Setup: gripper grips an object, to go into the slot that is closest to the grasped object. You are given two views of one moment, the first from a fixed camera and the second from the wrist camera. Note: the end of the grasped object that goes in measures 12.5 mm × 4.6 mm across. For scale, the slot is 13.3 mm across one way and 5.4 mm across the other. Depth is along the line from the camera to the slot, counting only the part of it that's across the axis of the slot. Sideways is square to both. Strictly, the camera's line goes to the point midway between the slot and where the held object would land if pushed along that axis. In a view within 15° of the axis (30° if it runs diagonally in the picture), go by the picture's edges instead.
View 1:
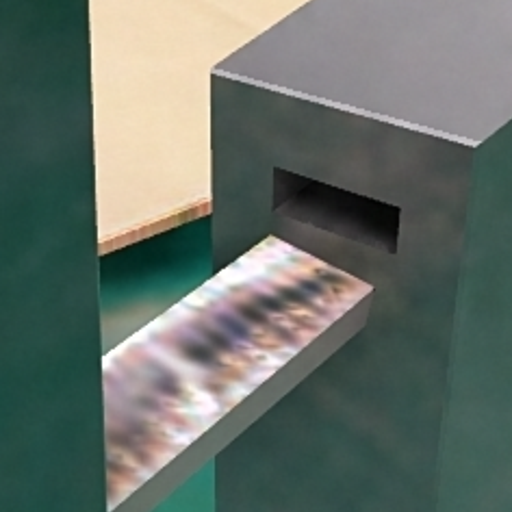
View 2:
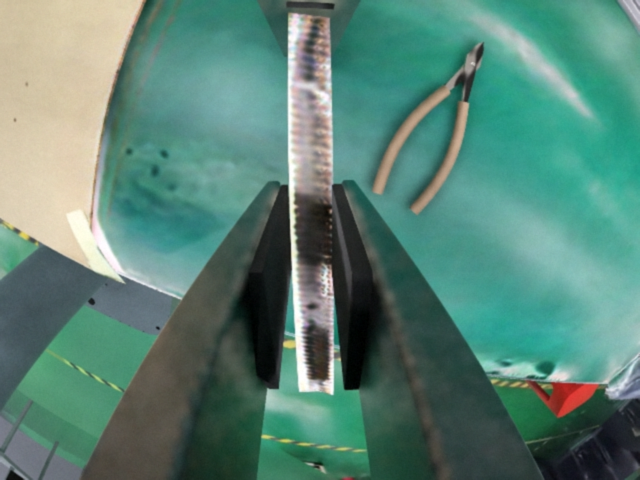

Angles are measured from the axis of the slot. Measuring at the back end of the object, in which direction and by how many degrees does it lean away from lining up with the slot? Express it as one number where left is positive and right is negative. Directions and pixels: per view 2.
-3°
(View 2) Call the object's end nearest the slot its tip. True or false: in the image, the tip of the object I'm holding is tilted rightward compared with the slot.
False
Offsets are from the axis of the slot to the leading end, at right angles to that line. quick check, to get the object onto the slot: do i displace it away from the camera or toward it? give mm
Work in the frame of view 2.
toward the camera, 7.5 mm
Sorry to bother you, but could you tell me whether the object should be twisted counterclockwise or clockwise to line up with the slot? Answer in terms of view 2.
Counterclockwise
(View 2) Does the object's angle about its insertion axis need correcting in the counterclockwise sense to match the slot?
Yes.
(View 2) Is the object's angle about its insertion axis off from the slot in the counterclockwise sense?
No.
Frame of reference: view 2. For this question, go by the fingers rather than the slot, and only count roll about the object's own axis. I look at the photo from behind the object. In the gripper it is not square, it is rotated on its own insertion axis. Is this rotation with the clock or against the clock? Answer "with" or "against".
with
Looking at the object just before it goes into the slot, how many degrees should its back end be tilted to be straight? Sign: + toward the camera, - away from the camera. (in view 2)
-6°
